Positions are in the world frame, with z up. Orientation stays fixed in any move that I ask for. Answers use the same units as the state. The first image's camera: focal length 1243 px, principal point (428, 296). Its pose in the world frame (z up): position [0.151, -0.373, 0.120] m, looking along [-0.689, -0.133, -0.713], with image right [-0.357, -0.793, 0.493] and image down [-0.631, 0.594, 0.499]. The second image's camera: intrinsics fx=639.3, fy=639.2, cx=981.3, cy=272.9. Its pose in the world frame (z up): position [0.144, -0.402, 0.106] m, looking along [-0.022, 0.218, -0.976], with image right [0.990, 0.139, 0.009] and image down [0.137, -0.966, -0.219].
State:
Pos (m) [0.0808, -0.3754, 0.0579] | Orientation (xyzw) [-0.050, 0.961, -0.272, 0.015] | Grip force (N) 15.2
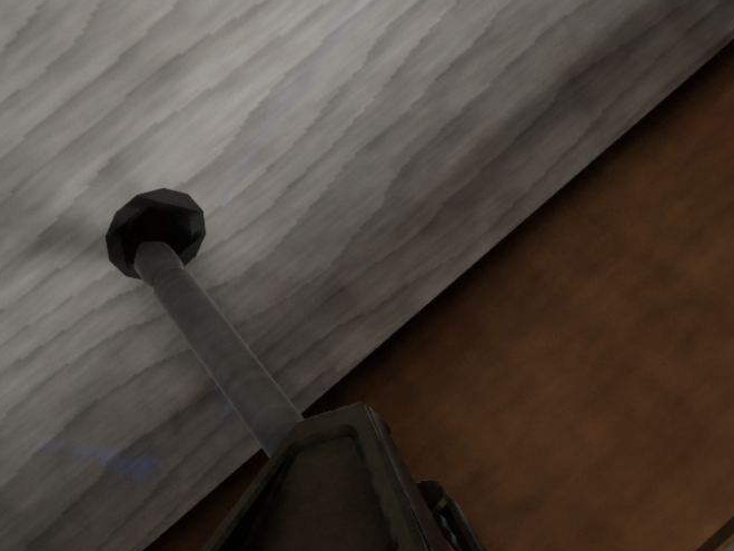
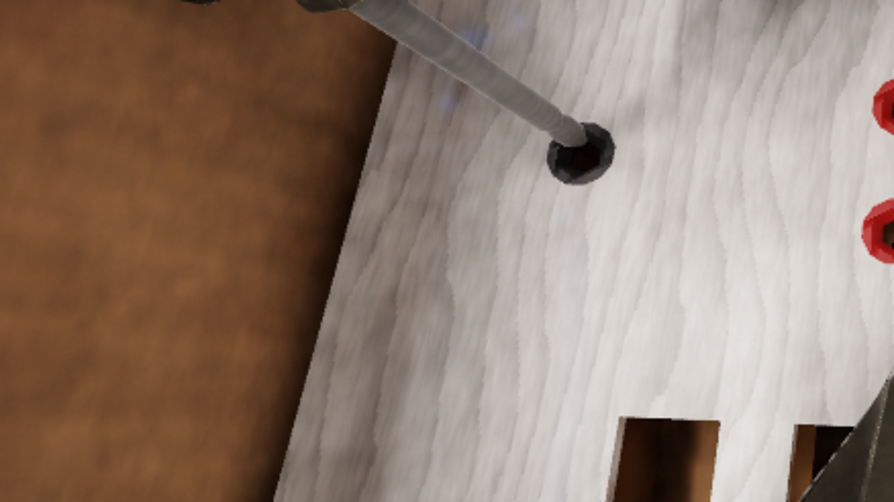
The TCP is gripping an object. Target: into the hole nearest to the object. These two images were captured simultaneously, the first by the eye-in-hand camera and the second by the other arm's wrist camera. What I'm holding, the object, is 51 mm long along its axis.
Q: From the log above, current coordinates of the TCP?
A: [0.0808, -0.3754, 0.0579]

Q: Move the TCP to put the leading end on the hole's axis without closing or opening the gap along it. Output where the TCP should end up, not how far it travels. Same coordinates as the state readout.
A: [0.0805, -0.3770, 0.0579]
